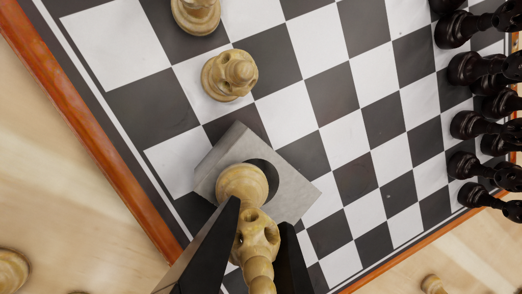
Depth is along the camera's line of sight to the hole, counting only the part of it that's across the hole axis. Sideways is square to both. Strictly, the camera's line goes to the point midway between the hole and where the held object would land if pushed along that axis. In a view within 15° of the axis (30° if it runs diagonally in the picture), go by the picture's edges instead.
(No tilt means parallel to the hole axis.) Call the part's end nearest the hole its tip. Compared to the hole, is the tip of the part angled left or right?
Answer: Right.

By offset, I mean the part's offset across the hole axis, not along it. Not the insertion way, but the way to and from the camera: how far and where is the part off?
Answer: 4.8 mm too close to the camera

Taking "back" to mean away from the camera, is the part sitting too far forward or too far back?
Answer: too far forward

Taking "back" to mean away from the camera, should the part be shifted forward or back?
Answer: back

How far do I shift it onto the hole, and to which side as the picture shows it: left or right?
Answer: 6.4 mm to the right
